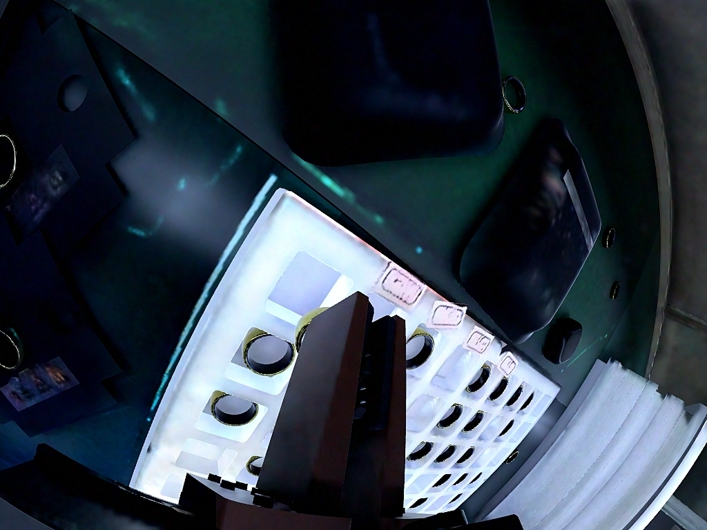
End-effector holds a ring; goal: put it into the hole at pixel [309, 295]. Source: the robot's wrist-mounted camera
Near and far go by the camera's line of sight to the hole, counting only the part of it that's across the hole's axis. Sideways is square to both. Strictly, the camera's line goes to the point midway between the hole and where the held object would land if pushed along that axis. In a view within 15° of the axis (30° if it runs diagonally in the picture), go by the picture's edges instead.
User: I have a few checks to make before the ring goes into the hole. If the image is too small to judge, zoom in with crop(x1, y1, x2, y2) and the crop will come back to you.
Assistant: crop(210, 230, 410, 430)
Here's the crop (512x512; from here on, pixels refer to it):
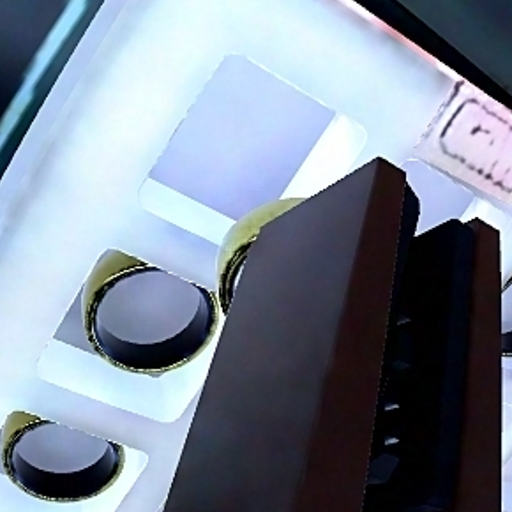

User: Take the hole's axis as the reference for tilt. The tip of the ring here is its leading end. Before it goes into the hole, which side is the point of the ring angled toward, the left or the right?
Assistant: It's angled toward the right.

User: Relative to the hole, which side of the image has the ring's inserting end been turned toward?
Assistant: Right

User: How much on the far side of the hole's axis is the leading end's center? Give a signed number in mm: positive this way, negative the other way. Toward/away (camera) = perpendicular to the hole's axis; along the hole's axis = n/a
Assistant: 12.2

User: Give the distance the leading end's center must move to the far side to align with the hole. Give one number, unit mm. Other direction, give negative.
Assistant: -12.2
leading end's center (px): (292, 261)
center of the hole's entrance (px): (254, 166)
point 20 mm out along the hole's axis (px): (293, 225)
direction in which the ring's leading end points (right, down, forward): [-0.23, -0.40, 0.89]
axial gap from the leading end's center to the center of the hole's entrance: 9.1 mm
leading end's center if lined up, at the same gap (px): (270, 191)
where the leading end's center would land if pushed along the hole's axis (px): (275, 234)
